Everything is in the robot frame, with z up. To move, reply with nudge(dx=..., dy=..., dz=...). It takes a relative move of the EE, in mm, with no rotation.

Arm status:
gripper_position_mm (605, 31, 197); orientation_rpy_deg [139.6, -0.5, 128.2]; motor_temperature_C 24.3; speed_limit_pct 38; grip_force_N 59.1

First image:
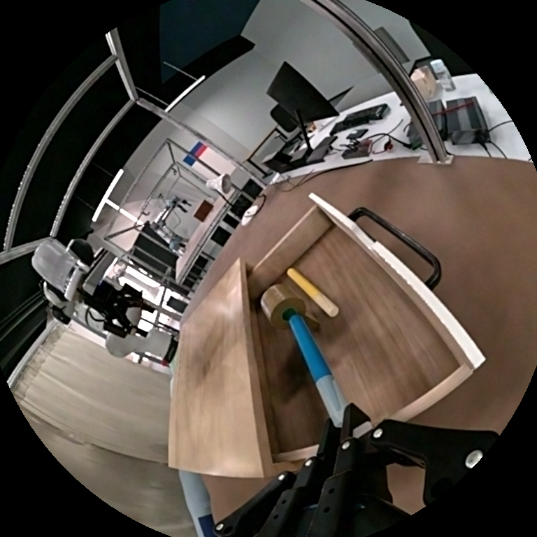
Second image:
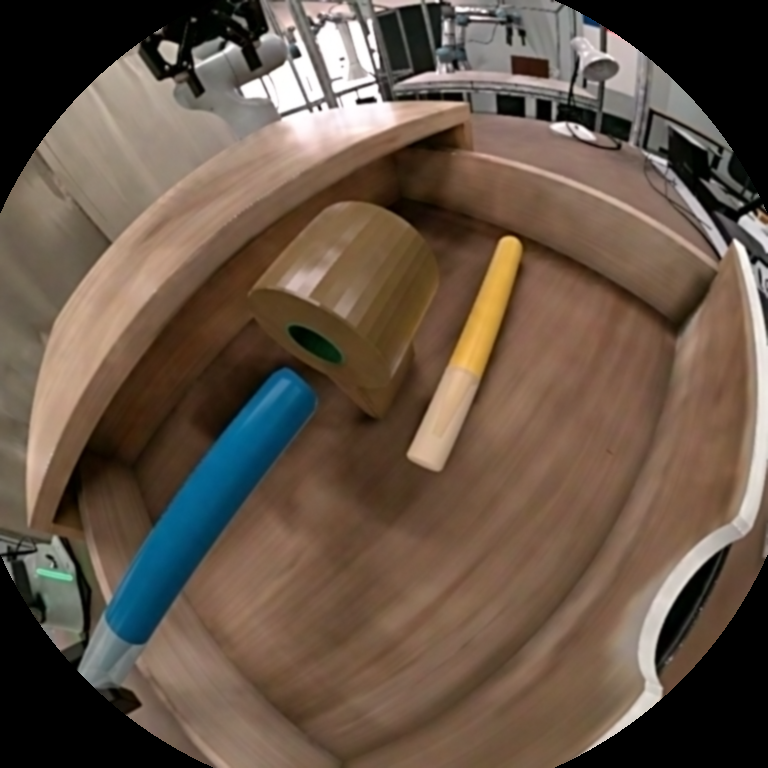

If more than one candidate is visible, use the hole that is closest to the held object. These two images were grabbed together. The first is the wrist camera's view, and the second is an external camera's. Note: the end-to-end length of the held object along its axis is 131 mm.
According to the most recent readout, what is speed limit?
38%
